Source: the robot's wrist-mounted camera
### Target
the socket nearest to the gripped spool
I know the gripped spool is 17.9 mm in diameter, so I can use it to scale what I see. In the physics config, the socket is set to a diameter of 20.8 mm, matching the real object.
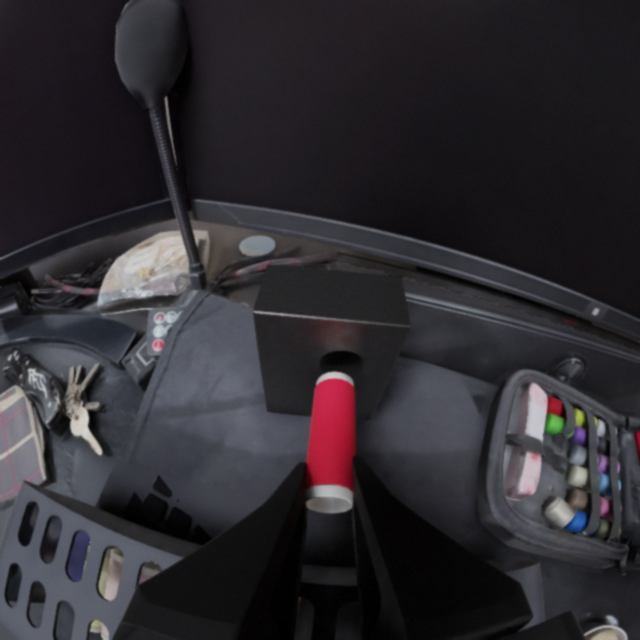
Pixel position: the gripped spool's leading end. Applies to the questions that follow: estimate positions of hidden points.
[335, 384]

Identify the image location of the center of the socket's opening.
[341, 364]

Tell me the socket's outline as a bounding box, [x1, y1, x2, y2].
[319, 350, 364, 377]

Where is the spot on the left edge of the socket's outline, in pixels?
[319, 363]

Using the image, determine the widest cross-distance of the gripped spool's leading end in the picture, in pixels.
38 px

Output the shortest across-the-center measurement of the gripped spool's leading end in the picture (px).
26 px

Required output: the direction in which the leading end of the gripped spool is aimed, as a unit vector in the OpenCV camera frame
[0.07, -0.57, 0.82]

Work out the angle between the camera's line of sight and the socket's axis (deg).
54 degrees

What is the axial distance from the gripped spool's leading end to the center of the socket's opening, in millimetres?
10.0 mm

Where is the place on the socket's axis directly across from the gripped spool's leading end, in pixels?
[341, 382]

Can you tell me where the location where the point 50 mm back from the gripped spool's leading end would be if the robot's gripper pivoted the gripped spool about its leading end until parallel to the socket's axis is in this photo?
[329, 495]

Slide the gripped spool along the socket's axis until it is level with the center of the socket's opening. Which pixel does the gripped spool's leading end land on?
[335, 366]

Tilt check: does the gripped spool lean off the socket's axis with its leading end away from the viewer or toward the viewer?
away

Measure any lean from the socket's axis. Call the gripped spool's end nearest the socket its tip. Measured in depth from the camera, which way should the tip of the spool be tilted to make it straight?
Toward the camera
